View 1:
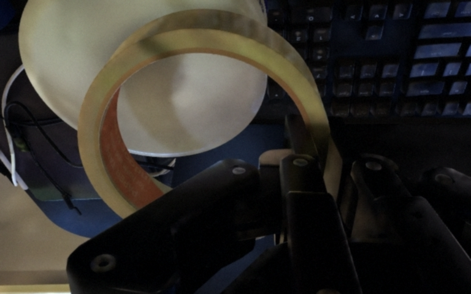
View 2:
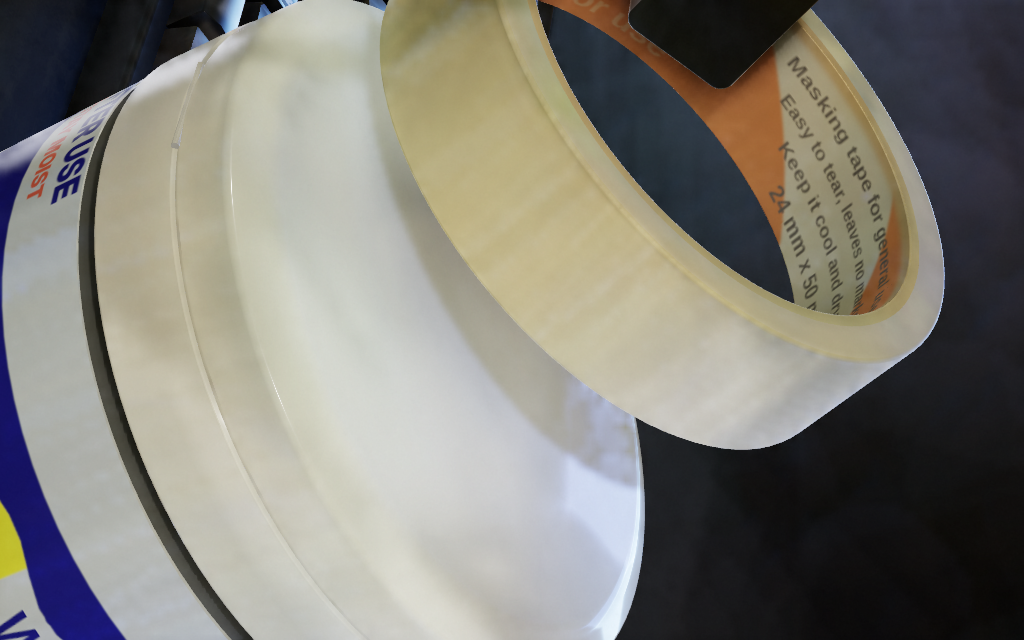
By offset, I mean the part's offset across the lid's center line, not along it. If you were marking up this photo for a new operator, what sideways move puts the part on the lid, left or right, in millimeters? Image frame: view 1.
Left, 30 mm

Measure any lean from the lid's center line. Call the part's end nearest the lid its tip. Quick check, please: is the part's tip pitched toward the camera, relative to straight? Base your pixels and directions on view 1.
No

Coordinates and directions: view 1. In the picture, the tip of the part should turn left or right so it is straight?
left

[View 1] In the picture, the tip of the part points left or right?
right
